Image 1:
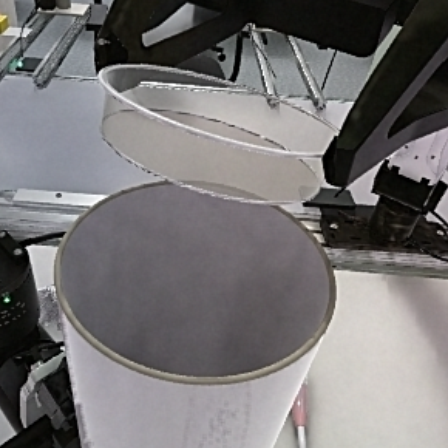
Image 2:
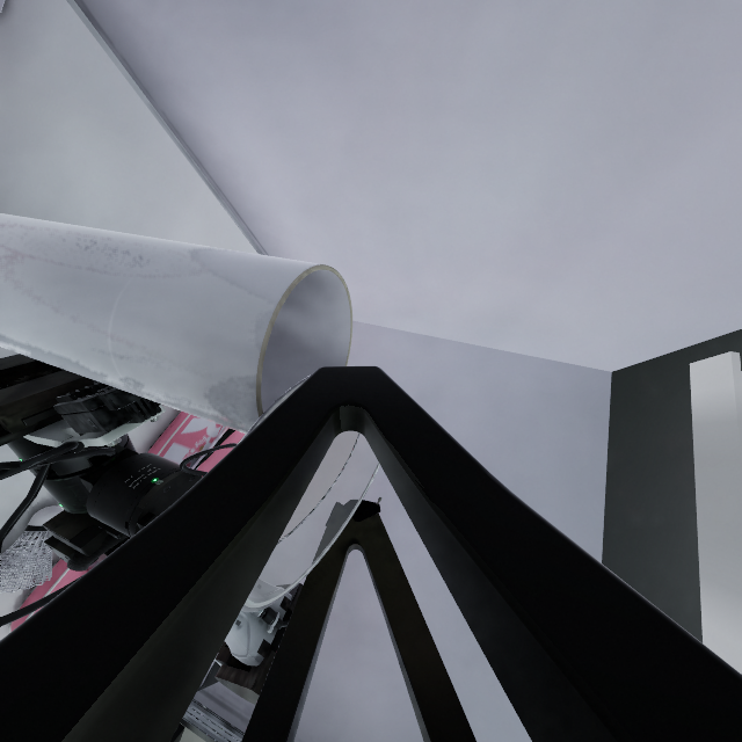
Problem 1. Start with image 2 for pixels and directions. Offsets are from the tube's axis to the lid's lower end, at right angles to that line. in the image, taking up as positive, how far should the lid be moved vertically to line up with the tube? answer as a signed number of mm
+32.1 mm
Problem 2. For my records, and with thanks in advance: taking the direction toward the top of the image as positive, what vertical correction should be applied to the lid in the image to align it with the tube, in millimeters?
+32.1 mm
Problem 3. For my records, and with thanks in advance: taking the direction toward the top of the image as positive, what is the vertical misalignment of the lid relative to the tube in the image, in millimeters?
-32.1 mm
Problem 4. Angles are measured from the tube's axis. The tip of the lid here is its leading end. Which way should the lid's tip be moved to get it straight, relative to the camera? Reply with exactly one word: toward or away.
toward
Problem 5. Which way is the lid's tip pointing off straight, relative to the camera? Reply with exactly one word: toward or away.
away
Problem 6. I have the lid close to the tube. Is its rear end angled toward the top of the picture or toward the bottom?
Bottom
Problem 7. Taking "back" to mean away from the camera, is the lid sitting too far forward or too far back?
too far forward
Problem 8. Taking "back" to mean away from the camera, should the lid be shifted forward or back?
back
